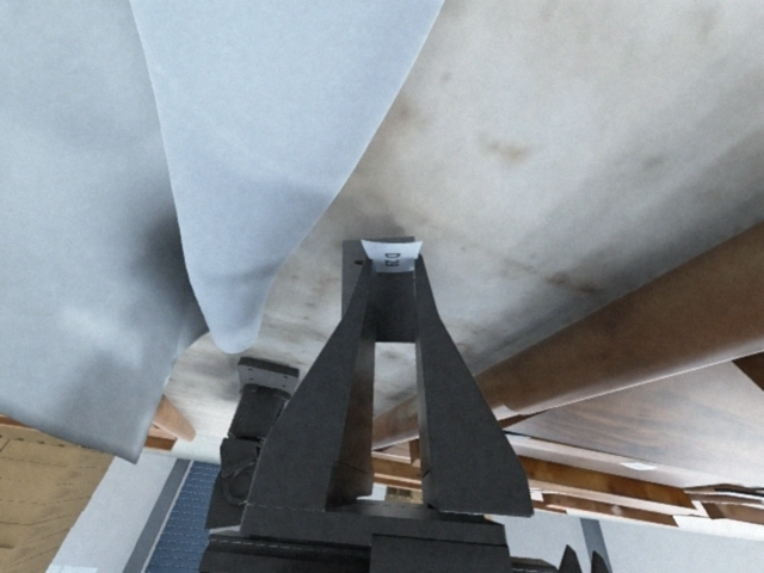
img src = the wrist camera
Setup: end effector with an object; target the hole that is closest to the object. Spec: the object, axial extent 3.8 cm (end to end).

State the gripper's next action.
Tilt the object's rear end 8° left and 5° down in the image, pivoting on its leading end. Shift the object 9.7 mm left and 4.5 mm up in the image. Then push it straight in.
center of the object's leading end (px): (394, 271)
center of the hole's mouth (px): (374, 262)
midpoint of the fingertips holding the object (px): (396, 263)
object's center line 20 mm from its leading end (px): (393, 258)
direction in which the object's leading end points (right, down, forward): [0.06, 0.19, 0.98]
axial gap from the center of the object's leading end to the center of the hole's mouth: 0.9 mm
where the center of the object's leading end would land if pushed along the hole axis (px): (395, 271)
